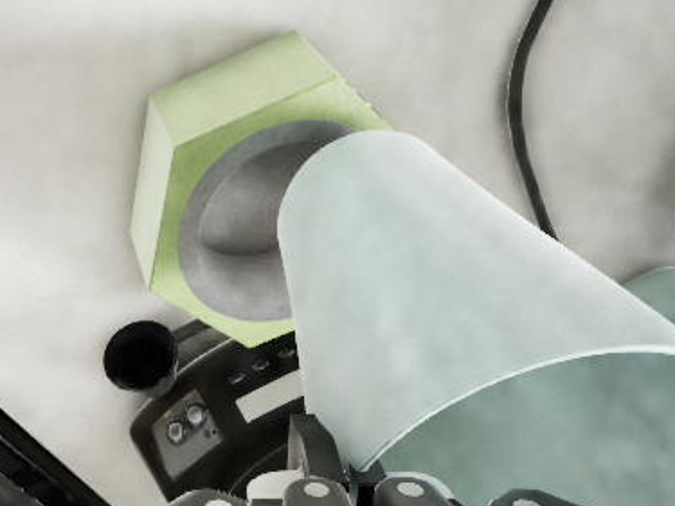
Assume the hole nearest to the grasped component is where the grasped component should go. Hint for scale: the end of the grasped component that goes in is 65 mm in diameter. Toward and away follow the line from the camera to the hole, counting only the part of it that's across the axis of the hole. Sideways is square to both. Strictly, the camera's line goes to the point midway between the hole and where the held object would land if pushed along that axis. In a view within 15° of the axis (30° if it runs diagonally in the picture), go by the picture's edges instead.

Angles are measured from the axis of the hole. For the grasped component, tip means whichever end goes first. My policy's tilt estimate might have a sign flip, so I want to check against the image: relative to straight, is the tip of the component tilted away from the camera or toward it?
The tip is tilted away from the camera.
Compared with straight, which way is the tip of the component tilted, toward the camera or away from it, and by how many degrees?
Away from the camera, 4°
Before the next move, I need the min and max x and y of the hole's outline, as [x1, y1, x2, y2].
[196, 141, 376, 307]
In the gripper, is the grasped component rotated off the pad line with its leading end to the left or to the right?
left
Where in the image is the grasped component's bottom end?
(358, 208)
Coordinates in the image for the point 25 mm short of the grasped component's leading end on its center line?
(380, 247)
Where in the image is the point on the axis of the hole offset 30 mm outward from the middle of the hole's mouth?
(315, 279)
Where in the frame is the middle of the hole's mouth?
(287, 232)
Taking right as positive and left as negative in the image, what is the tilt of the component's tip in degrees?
4°
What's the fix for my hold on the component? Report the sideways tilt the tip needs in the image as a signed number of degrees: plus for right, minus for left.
-4°
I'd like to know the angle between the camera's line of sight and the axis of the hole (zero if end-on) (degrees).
38
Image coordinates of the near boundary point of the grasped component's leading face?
(320, 146)
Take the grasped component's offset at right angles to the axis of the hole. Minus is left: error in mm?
24.2 mm
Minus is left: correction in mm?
-24.2 mm
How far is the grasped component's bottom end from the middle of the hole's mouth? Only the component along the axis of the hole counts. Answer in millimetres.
11.1 mm
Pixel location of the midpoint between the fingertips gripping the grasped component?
(317, 451)
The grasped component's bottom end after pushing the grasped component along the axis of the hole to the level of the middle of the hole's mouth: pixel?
(346, 193)
